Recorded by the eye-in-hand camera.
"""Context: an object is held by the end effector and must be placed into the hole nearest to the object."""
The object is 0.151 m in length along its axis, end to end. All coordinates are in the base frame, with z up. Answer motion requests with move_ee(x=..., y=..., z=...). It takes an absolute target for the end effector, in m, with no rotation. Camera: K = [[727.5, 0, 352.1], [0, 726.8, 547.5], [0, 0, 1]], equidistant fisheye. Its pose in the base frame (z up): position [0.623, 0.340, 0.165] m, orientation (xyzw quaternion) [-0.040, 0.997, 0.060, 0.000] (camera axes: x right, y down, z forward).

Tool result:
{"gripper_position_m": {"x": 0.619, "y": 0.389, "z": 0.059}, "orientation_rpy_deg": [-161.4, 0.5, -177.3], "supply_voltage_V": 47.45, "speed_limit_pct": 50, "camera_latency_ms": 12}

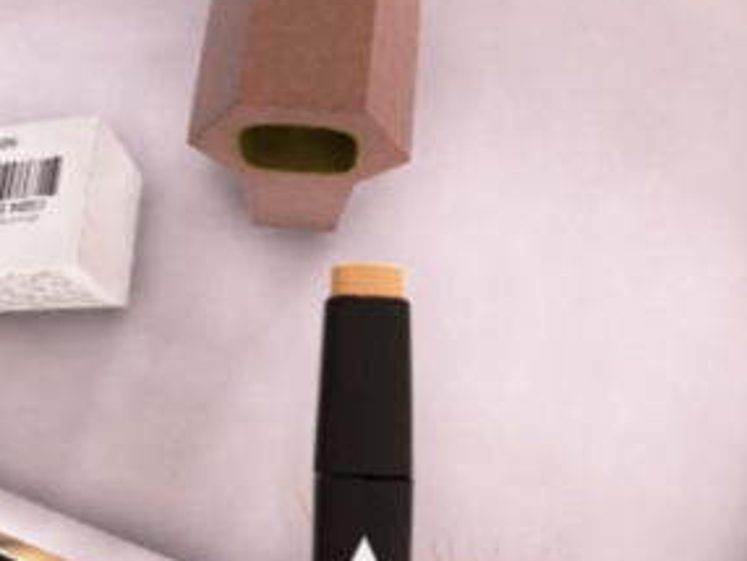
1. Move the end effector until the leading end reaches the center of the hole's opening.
move_ee(x=0.632, y=0.364, z=0.045)
